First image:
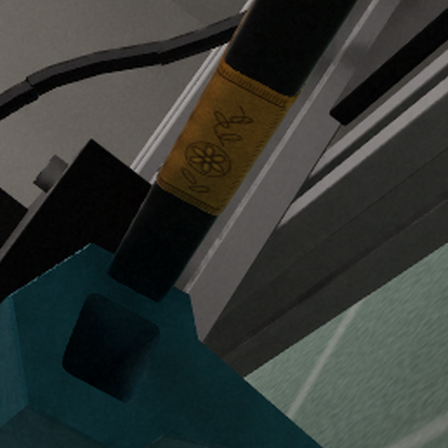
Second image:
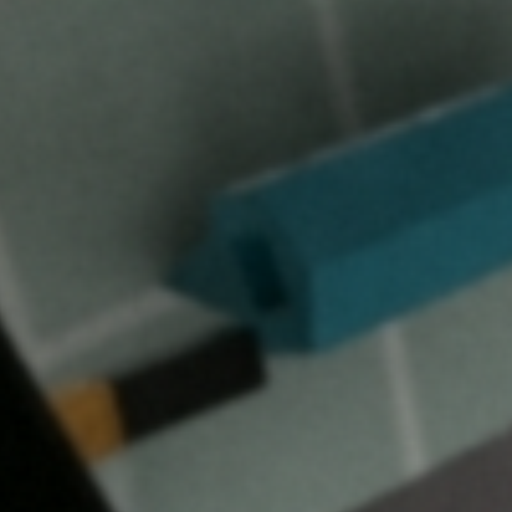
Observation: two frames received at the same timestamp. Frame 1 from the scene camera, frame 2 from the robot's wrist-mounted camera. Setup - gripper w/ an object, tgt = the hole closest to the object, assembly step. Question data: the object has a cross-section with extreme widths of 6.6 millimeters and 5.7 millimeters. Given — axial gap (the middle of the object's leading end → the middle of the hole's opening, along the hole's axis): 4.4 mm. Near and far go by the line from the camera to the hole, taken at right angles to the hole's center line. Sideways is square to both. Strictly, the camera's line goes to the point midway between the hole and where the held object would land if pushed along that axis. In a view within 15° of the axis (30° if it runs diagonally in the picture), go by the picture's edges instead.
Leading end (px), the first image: (146, 263)
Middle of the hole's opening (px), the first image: (111, 347)
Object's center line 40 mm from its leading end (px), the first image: (296, 13)
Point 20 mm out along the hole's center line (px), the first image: (219, 259)
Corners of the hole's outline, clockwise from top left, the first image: (89, 288), (163, 328), (134, 408), (58, 368)
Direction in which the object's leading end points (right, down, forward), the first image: [-0.07, 0.42, 0.90]
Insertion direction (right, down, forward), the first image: [-0.26, 0.40, 0.88]
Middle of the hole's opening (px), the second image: (261, 275)
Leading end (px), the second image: (249, 353)
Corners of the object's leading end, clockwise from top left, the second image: (224, 320), (261, 322), (275, 387), (238, 384)
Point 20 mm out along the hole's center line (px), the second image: (80, 352)
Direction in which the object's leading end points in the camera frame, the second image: [0.76, -0.28, 0.59]
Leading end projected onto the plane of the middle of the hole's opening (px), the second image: (287, 336)
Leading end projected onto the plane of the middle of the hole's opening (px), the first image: (125, 282)

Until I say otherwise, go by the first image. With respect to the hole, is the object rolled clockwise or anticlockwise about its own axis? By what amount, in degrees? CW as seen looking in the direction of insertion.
Clockwise, 6°

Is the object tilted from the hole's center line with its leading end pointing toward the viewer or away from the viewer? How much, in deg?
Away, 8°

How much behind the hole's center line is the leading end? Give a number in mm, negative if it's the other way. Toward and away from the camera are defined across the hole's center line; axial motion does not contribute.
5

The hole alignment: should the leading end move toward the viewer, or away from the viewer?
Toward

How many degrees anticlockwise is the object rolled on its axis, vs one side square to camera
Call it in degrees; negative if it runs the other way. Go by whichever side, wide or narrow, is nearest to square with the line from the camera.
2

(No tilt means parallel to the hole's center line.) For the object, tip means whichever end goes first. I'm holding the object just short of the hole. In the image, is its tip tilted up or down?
Down

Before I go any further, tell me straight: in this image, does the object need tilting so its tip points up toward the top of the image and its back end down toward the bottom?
Yes

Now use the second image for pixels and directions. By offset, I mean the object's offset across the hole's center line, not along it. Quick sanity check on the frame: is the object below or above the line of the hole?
Below

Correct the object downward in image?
No
